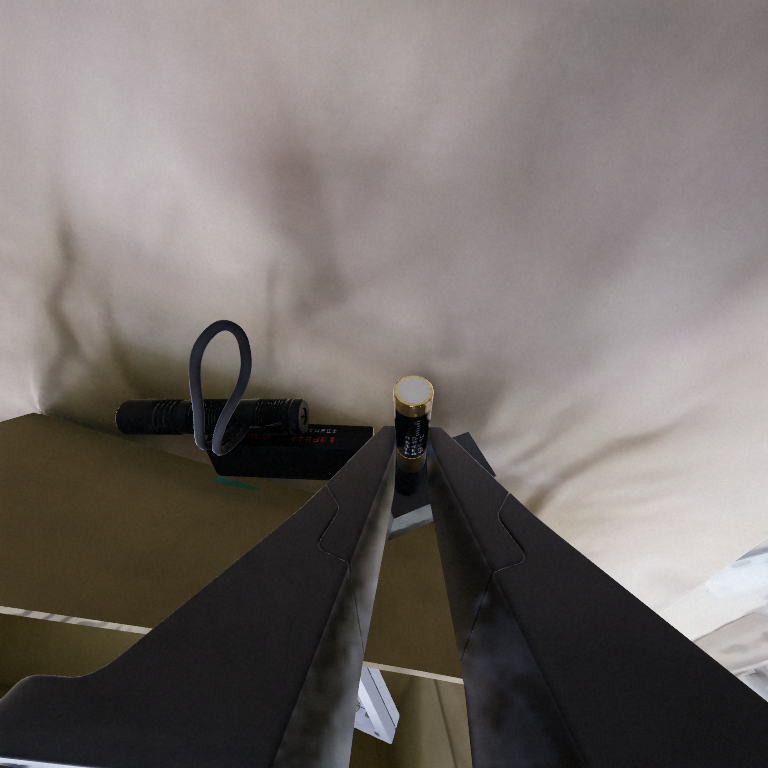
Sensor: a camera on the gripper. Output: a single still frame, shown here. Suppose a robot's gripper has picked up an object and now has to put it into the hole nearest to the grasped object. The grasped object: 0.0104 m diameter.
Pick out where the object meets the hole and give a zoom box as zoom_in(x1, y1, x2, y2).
zoom_in(360, 380, 470, 490)
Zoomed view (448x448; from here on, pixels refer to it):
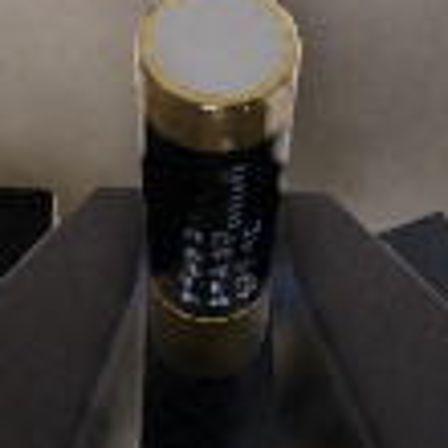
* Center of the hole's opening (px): [189, 410]
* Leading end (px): [206, 330]
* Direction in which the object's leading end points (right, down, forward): [0.06, 0.61, 0.79]
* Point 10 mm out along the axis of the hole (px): [202, 370]
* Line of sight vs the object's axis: 23.2°
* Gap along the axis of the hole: 8.5 mm
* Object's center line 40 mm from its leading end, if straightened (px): [279, 81]
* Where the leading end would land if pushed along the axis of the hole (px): [196, 366]
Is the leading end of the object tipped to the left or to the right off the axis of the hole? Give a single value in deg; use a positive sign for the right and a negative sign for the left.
5.7
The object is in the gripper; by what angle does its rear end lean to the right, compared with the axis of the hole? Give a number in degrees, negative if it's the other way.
-5.7
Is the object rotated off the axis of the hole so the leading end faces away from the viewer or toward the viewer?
Away
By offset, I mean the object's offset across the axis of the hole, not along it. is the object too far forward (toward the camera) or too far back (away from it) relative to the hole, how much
too far back, 4.4 mm
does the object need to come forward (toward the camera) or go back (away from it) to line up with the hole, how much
forward, 4.4 mm
